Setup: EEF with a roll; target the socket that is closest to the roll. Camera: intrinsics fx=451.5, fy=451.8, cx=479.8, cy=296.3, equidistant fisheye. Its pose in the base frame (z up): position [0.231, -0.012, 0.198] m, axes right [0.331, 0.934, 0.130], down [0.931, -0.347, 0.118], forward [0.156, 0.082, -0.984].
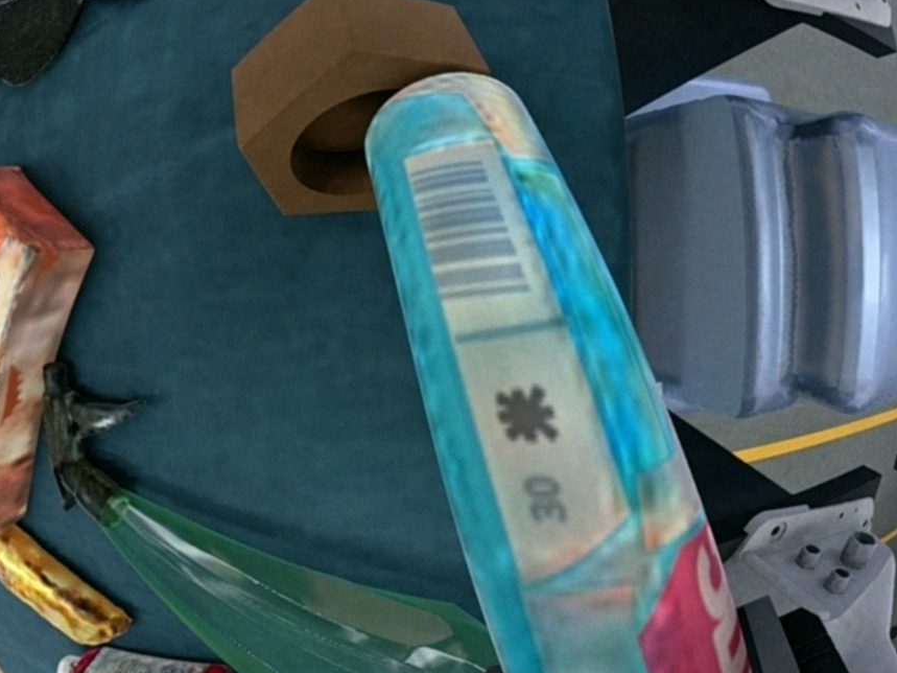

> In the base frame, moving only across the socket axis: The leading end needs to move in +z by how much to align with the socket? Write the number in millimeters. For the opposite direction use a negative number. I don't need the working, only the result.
-3.4

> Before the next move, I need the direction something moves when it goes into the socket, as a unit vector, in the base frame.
[-0.92, 0.00, -0.39]

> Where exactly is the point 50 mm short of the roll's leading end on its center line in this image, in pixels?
(499, 282)

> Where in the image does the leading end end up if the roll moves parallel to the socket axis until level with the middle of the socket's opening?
(439, 118)

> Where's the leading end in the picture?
(446, 133)

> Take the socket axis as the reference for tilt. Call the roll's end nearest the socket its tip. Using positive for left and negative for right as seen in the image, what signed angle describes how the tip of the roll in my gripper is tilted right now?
-4°

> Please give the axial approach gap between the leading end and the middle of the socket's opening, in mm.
6.2 mm

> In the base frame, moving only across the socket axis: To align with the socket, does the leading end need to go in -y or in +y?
-y

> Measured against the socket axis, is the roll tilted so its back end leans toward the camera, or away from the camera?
toward

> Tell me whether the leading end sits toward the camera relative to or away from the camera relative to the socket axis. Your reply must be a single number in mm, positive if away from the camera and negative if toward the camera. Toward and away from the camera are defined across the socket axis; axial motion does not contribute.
-2.4

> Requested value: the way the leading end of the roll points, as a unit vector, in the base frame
[-0.81, 0.07, -0.57]

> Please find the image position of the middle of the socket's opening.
(374, 148)

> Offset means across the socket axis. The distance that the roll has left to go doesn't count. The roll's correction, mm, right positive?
-20.8 mm

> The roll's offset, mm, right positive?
20.8 mm

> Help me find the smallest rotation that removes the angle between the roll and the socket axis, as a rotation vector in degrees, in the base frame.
[-2, 12, 4]
